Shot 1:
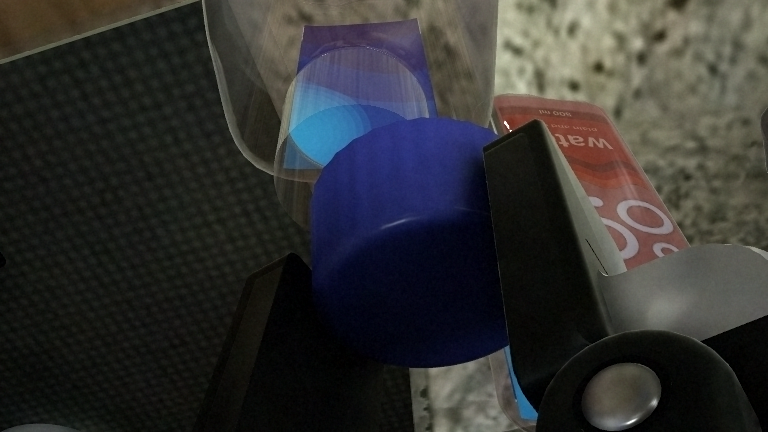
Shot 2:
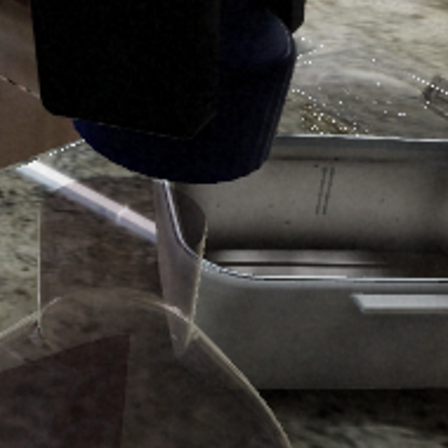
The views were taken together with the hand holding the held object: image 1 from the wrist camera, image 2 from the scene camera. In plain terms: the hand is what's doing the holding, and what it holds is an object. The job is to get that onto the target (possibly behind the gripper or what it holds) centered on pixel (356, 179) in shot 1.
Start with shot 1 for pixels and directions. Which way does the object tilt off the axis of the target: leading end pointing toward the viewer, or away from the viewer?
Toward
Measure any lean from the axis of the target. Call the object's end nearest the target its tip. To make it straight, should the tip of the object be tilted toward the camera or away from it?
The tip should be tilted 8° away from the camera.
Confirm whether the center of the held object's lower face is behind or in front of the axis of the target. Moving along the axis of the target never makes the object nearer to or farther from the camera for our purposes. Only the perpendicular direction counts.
In front
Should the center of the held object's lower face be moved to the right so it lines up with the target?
No
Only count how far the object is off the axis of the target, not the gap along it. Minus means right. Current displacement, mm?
-9 mm
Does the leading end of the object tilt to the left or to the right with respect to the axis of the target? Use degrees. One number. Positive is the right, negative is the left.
-1
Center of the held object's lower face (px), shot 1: [422, 208]
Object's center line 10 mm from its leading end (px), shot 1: [430, 261]
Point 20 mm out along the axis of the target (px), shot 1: [357, 261]
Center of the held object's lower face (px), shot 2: [172, 123]
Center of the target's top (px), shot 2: [124, 216]
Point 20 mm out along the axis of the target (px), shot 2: [133, 94]
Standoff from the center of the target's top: 13 mm
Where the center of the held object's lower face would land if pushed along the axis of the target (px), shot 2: [164, 195]
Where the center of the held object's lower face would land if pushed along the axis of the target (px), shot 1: [415, 161]
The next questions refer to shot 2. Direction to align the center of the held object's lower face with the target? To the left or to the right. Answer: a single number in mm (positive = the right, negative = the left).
-6
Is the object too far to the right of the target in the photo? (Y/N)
Y
